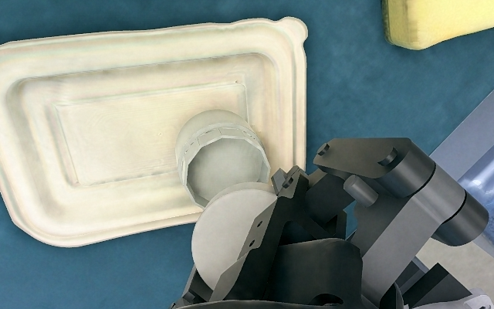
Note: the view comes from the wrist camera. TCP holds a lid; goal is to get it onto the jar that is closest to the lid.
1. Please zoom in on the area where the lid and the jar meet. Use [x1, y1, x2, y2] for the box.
[60, 19, 350, 309]
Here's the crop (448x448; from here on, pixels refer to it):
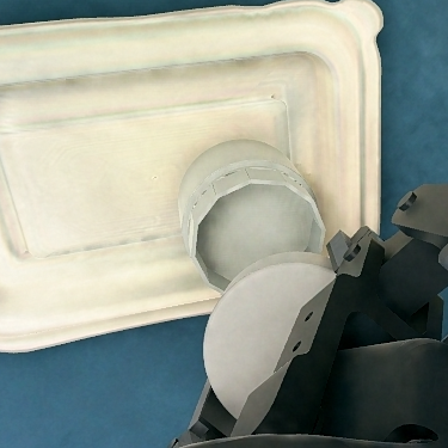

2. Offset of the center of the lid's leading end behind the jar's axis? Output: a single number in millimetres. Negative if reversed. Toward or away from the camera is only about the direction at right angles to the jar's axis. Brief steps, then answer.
Leading end at [298, 334], jar at [259, 243]
Gap along the axis ≈ 29.5 mm
Pushed straight on, it lands at [278, 287]
Its miss has a component of 47.7 px away from the viewer
Scale that way ≈ 2.44 px/mm
Offset = 47.7 / 2.44 = 19.5 mm
So: 19.5

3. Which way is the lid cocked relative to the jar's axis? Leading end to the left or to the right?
Right

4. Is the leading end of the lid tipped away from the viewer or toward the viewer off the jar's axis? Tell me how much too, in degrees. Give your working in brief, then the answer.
Leading end at [298, 334]
10 mm back along its center line: [296, 346]
If it were straight, that would be at [306, 354]
The difference has a component of 9.0 px toward the viewer
At about 2.67 px/mm, that's 9.0 / 2.67 = 3.4 mm
Its rear end leans asin(3.4 / 10) = 20° that way, so its leading end points away from the viewer
So: Away, 20°

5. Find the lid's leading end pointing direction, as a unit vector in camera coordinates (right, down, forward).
[0.06, -0.13, 0.99]

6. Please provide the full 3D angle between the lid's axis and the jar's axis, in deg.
22°
